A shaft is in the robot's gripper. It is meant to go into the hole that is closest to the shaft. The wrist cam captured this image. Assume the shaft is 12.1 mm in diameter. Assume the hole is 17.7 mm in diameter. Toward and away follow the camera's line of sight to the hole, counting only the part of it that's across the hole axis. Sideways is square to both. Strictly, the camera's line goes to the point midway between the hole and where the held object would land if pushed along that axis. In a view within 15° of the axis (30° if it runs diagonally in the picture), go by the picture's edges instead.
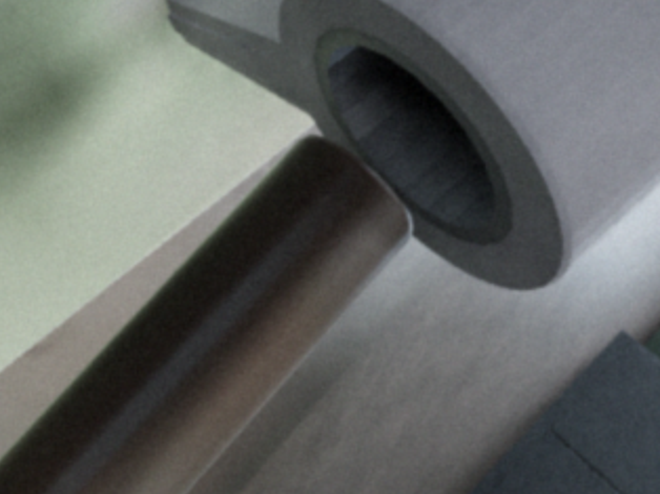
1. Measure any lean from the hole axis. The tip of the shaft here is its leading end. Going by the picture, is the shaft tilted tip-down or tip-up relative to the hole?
tip-up

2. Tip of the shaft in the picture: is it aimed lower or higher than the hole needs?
higher

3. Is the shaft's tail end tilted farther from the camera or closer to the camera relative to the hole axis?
farther

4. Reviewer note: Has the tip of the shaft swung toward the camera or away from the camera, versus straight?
The tip has swung 5° toward the camera.

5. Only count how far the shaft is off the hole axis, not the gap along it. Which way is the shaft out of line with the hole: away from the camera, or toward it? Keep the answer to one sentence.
It is out of line away from the camera.

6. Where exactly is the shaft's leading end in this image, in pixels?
[360, 181]

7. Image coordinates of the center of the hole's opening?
[406, 137]

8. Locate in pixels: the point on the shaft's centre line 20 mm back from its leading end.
[197, 359]

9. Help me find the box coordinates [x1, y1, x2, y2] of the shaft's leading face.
[305, 129, 418, 232]

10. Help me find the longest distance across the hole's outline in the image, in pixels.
229

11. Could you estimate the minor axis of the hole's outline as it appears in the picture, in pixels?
90

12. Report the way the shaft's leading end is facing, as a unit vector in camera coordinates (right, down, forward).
[0.69, -0.69, 0.22]

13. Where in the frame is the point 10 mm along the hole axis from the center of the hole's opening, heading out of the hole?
[313, 213]

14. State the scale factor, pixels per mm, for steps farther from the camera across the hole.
5.1

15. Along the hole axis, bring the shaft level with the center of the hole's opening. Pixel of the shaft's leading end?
[386, 159]

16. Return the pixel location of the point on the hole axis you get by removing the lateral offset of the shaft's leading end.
[378, 160]

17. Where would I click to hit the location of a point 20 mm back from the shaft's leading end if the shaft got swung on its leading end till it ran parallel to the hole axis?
[176, 332]
